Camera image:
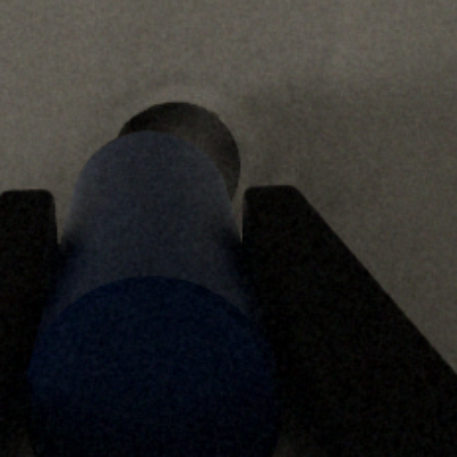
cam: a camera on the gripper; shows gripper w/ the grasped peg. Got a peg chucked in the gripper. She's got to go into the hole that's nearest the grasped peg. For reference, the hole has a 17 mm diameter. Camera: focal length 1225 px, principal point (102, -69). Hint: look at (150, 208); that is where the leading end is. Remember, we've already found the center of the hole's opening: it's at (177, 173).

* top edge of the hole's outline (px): (176, 101)
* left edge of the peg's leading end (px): (71, 207)
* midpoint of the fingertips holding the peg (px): (132, 239)
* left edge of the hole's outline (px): (106, 173)
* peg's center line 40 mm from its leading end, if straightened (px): (149, 266)
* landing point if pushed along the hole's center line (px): (150, 187)
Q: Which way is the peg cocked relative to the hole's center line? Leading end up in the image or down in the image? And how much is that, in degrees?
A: up, 8.4 degrees
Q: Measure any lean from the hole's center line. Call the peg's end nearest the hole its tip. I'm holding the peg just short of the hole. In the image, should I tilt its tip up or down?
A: Down
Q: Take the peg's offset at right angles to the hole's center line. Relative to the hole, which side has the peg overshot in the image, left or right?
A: Left
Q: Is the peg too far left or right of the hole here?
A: left
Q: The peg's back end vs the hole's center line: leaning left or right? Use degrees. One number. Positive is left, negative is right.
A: -0.2
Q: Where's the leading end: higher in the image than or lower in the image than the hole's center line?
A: lower
